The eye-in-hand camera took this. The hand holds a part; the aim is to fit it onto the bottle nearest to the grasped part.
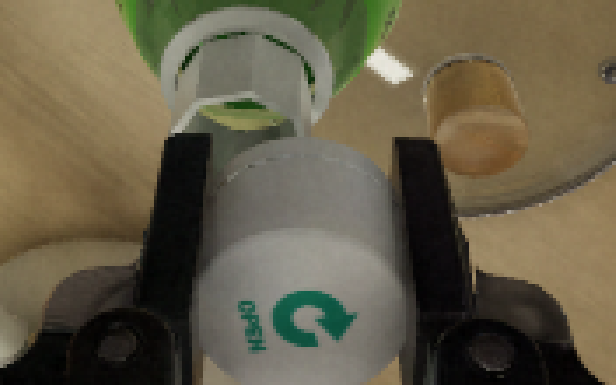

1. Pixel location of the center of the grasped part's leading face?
[301, 217]

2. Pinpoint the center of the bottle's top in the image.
[240, 148]

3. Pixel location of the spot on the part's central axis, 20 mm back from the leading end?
[301, 316]

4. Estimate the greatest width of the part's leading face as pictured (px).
198 px

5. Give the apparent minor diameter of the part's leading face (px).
156 px

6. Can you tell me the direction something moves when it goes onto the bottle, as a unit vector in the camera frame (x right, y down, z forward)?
[0.06, -0.53, 0.85]

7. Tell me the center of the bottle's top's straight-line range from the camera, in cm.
16.3 cm

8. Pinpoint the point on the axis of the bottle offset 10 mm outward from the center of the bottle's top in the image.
[236, 189]

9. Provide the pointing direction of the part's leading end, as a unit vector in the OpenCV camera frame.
[0.06, -0.43, 0.90]

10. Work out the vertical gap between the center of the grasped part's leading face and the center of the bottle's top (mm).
19.2 mm

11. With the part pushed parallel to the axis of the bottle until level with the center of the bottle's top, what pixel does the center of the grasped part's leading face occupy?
[302, 133]

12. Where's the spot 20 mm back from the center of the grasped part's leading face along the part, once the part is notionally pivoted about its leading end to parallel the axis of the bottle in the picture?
[299, 327]

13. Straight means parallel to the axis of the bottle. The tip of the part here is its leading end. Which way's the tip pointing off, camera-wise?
Away from the camera.

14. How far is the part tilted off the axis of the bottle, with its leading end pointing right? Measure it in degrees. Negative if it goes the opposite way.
0

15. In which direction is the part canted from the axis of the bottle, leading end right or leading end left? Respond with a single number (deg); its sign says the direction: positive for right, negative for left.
0

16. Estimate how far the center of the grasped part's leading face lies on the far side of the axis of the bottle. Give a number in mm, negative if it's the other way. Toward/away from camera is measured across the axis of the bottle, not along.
-4.1

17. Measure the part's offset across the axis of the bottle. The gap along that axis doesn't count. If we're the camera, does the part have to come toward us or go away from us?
away from us

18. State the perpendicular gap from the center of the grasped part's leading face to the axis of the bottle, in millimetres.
11.1 mm
